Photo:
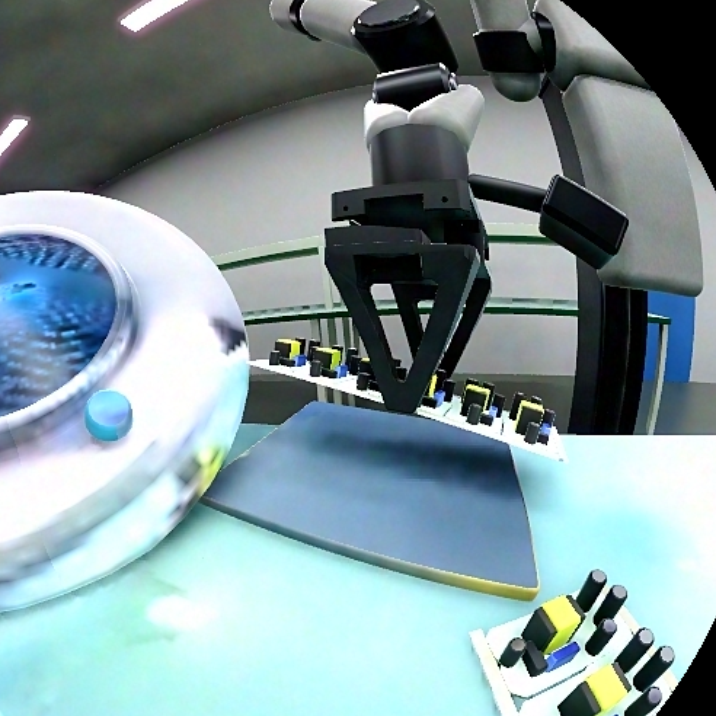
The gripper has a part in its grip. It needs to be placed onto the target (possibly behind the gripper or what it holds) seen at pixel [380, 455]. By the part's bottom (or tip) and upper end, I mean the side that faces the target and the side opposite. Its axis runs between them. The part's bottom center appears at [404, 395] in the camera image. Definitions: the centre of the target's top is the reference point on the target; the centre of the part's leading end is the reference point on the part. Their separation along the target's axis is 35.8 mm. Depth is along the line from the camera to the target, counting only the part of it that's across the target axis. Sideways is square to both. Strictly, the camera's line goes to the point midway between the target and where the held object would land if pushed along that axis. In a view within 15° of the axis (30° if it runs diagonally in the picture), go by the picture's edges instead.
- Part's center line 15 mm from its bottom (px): [409, 369]
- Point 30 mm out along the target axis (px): [380, 407]
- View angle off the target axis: 63°
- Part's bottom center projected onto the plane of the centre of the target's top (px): [403, 452]
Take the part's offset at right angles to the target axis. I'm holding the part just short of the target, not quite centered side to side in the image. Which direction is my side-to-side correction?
Leftward.
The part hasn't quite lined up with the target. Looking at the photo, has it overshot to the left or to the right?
It has overshot to the right.
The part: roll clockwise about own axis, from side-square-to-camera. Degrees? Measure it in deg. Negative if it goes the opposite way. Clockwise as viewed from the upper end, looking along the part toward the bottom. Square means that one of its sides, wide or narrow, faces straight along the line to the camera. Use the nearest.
15
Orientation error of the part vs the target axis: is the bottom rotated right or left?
Left
